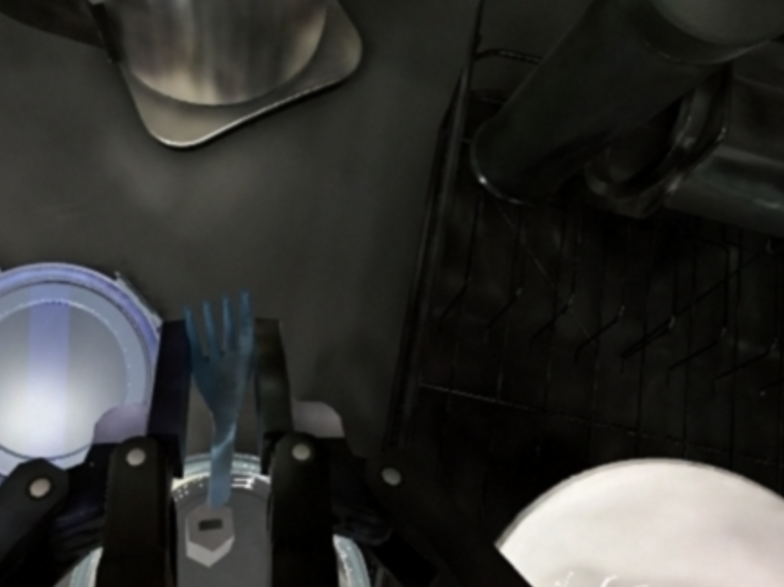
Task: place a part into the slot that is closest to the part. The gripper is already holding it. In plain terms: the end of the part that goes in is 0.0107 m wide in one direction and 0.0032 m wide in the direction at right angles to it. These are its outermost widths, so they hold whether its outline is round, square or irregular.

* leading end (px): (218, 504)
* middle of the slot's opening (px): (210, 524)
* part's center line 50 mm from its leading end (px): (219, 468)
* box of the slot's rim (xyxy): [198, 518, 222, 530]
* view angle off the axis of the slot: 16°
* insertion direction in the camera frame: [-0.14, 0.61, 0.78]

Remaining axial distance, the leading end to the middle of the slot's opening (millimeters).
Unclear from this far: about 15 to 47 mm. A closer look would settle it.
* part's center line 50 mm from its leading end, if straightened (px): (227, 467)
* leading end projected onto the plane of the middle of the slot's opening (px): (215, 518)

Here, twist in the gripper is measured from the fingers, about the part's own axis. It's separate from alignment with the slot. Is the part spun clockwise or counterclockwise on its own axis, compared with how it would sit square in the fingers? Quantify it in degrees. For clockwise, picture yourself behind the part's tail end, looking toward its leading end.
counterclockwise, 21°

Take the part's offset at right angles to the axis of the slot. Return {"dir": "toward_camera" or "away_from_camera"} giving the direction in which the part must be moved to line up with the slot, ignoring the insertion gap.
{"dir": "toward_camera"}

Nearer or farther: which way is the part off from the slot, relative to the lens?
Farther

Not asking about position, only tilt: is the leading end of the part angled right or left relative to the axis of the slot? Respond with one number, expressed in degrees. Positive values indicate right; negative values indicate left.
+4

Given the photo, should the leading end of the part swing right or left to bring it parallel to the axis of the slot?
left

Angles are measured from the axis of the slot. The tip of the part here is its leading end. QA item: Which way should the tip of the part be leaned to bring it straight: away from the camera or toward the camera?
The tip should be leaned 2° toward the camera.

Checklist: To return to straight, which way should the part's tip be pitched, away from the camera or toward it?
The tip should be pitched 2° toward the camera.

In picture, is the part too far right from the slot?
Yes

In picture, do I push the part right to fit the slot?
No
